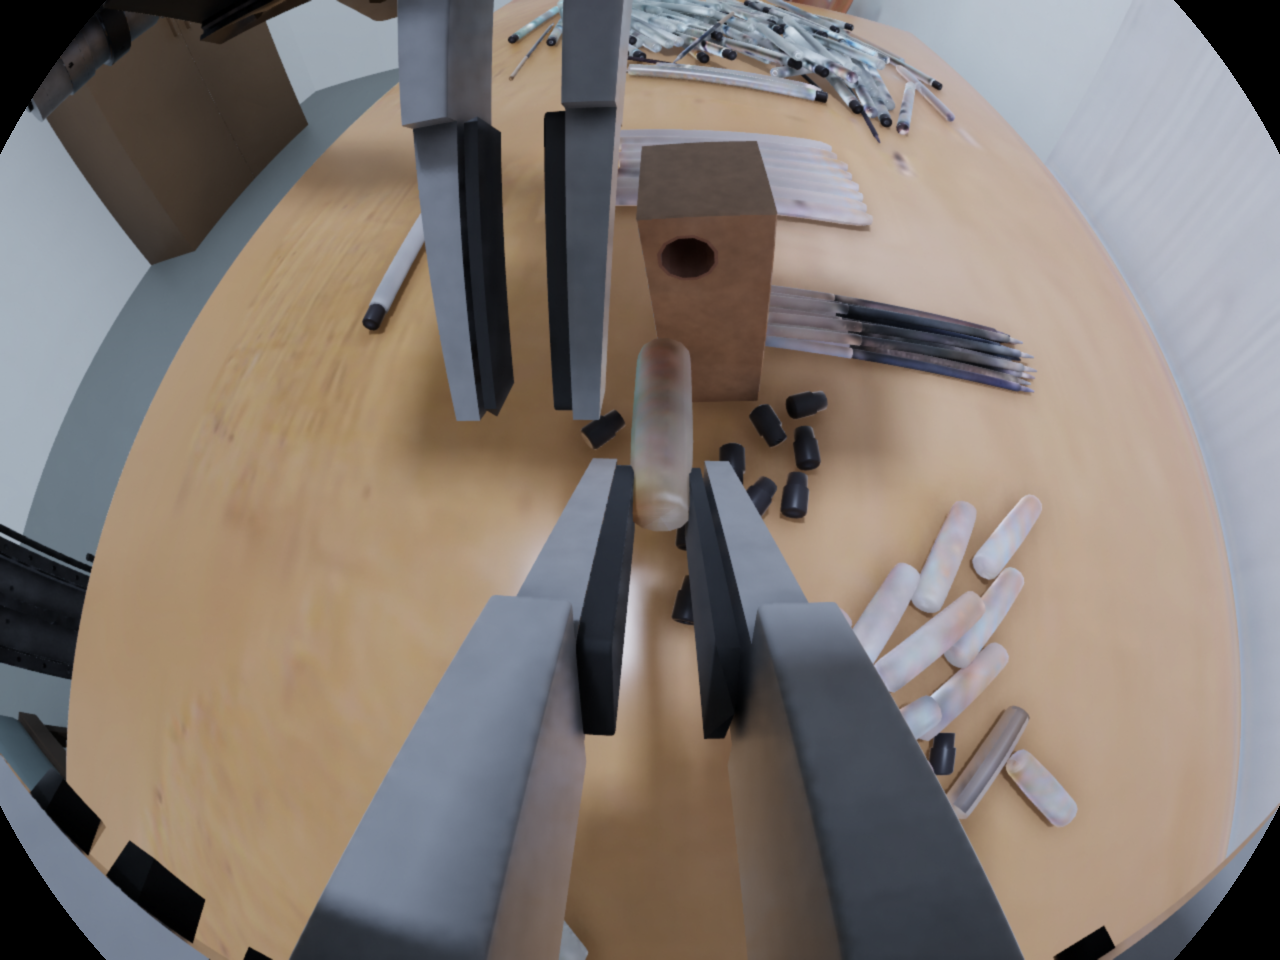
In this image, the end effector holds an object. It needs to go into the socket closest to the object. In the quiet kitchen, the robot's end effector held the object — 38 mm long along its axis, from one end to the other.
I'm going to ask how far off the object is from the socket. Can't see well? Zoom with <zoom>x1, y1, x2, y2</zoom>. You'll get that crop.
<zoom>460, 160, 870, 570</zoom>
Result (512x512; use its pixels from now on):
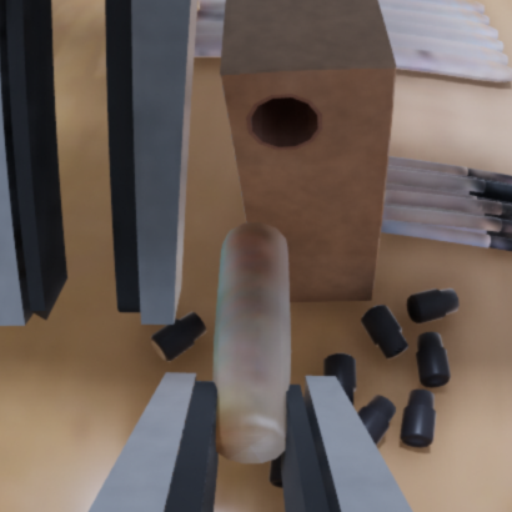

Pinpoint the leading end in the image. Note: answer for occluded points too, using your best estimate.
[255, 243]

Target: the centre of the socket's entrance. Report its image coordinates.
[284, 123]

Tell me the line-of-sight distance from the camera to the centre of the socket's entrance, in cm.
11.6 cm

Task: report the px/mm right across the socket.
5.5

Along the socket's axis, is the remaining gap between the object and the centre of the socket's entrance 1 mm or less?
no

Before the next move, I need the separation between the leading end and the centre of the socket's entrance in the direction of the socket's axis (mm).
25.7

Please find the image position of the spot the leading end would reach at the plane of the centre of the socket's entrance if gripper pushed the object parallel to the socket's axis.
[256, 137]

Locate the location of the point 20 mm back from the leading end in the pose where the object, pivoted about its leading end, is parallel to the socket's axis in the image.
[253, 352]

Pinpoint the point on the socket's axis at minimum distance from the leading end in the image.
[287, 229]

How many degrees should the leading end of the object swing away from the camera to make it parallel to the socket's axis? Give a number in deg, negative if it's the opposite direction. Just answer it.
-12

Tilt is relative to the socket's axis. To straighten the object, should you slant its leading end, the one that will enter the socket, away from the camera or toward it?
toward

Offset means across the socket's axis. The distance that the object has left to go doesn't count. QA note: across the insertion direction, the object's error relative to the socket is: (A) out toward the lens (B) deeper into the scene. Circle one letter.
B

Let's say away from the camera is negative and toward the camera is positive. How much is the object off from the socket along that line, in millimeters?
-3.5 mm
